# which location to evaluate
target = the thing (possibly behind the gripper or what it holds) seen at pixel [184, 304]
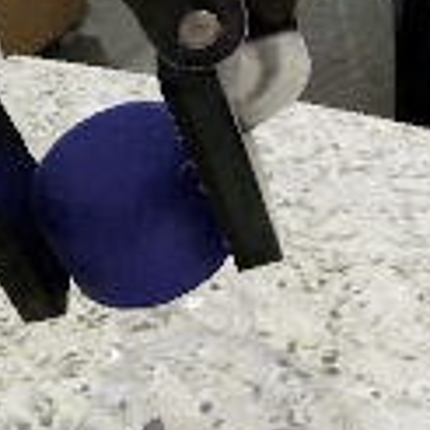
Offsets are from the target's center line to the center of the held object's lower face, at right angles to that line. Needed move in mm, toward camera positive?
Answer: 3 mm

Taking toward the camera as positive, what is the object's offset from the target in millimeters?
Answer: -3 mm

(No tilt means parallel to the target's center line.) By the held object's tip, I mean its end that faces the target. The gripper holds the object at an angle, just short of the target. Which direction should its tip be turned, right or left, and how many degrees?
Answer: Left, 12.5 degrees
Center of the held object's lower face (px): (154,238)
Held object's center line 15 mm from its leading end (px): (121,175)
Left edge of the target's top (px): (114,315)
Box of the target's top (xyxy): [115, 257, 255, 358]
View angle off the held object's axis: 48.0°
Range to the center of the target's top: 14.3 cm
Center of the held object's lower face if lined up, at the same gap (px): (176,245)
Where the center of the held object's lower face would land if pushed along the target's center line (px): (164,296)
